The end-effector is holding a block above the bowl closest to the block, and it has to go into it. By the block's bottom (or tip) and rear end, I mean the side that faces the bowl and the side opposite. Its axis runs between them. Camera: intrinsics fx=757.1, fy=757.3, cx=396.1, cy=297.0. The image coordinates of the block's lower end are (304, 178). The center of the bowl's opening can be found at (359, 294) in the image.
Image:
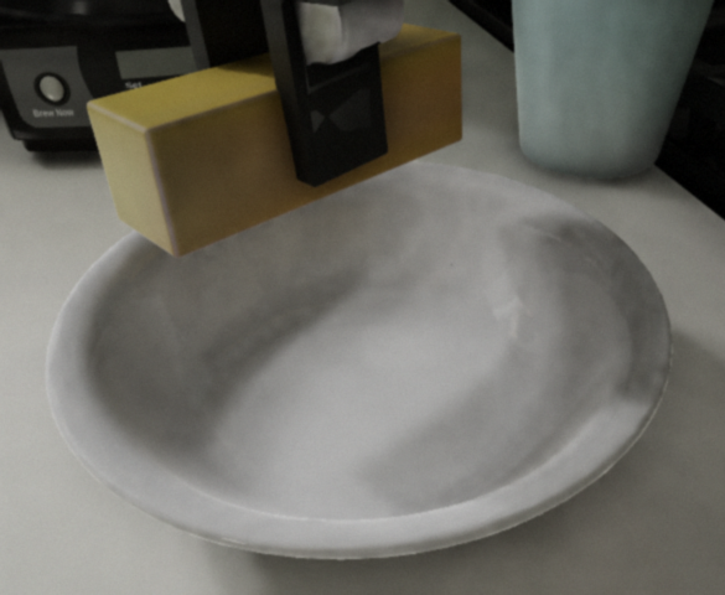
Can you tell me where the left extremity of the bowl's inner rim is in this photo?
(71, 318)
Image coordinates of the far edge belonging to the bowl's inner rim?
(343, 167)
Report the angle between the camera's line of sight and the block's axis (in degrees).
67.2
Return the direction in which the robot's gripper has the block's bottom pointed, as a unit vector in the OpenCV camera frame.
[0.06, 0.84, 0.54]
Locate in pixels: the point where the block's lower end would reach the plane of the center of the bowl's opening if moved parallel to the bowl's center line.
(311, 249)
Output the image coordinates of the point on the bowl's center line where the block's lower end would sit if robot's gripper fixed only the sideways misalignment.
(354, 219)
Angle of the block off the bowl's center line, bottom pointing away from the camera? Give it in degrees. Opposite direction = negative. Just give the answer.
-4.4
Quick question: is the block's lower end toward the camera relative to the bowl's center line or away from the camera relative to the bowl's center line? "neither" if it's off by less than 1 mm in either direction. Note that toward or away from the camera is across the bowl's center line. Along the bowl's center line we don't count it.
Away
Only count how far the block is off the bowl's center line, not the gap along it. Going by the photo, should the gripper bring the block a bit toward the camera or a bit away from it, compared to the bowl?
A bit toward the camera, 20.8 mm.
